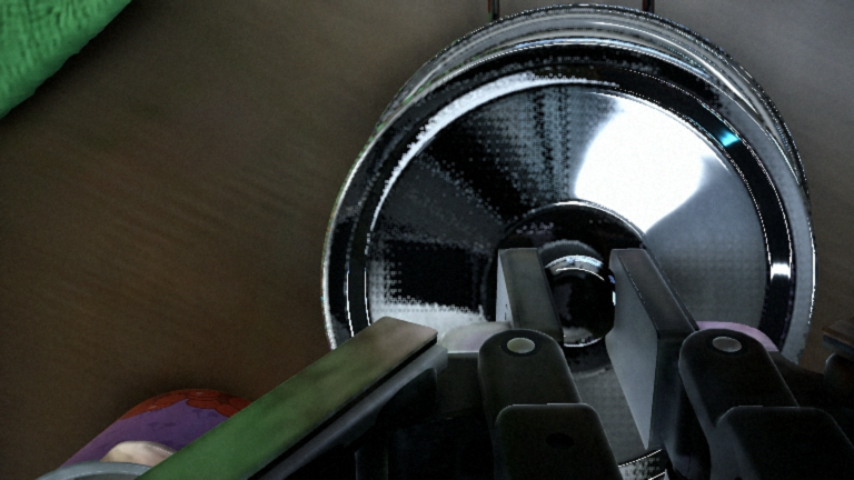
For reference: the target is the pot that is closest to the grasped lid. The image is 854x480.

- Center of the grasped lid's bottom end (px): [566, 287]
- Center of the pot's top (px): [577, 239]
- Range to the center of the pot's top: 19.2 cm
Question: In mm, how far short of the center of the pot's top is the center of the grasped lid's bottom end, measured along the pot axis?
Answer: Hard to tell from nearly end-on: about 0 to 20 mm. A look from the side would settle it.
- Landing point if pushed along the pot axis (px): [559, 275]
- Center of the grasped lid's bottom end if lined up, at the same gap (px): [585, 248]
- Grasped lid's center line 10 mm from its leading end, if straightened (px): [572, 296]
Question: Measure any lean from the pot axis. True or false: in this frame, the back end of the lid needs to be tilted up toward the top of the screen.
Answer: True
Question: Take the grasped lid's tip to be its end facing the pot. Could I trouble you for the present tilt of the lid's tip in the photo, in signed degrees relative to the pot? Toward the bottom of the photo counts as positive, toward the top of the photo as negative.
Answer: -4°
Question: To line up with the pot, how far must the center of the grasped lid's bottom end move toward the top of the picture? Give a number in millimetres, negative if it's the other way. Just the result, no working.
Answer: +8
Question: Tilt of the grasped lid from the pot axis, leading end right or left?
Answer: Left
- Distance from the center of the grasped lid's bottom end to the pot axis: 9 mm
